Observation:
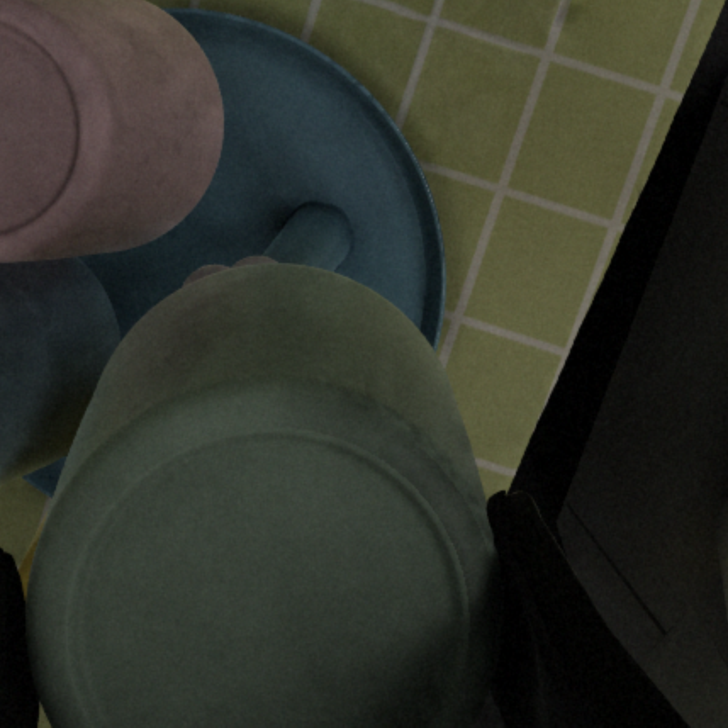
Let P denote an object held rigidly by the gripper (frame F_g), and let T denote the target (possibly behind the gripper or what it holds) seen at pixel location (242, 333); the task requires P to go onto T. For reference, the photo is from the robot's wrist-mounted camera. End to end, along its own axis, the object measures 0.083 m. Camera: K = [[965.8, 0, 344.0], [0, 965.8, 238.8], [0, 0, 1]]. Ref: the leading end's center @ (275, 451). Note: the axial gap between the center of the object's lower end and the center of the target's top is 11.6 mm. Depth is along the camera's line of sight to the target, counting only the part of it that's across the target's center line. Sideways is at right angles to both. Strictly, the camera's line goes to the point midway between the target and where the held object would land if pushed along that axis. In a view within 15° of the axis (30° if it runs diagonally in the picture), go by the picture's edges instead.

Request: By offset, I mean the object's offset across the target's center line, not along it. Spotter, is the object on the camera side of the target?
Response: No
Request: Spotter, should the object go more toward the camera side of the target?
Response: Yes
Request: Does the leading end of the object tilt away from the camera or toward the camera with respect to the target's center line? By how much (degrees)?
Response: 8 deg away
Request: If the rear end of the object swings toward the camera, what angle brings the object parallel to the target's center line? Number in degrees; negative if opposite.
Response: -8
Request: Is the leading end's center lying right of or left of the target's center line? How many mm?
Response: 17 mm right
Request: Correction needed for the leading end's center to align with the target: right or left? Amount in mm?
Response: 17 mm left
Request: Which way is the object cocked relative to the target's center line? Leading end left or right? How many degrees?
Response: 3 deg left
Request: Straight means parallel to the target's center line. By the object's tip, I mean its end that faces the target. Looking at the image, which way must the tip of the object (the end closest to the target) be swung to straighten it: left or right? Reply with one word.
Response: right
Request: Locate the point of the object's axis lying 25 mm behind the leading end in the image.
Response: (273, 487)
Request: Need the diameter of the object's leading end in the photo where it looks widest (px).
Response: 377
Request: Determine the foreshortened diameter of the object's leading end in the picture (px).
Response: 371
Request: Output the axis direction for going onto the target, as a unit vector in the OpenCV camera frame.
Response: [0.06, -0.13, 0.99]
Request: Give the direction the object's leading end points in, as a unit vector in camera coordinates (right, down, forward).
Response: [-0.06, -0.03, 1.00]
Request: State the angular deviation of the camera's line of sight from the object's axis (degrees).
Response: 14
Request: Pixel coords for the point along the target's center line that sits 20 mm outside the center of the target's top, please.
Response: (225, 356)
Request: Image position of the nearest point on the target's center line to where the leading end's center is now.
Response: (233, 346)
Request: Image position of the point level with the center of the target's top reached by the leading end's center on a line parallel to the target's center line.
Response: (282, 432)
